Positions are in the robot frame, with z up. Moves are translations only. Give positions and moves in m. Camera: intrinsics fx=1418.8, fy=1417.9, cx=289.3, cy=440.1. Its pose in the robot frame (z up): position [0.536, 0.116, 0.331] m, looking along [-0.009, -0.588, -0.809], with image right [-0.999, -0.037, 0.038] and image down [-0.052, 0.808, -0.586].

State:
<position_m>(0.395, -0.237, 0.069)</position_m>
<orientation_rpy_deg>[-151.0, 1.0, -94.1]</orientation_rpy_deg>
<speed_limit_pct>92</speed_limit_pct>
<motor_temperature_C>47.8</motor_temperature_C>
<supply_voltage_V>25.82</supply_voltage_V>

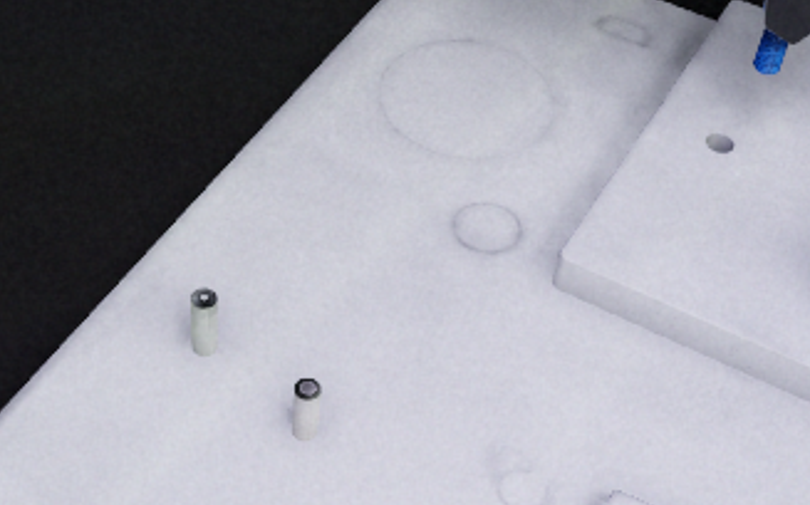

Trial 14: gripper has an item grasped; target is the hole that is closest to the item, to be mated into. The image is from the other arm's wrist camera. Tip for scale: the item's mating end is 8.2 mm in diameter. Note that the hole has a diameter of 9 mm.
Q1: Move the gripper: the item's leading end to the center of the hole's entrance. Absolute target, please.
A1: (0.400, -0.238, 0.037)
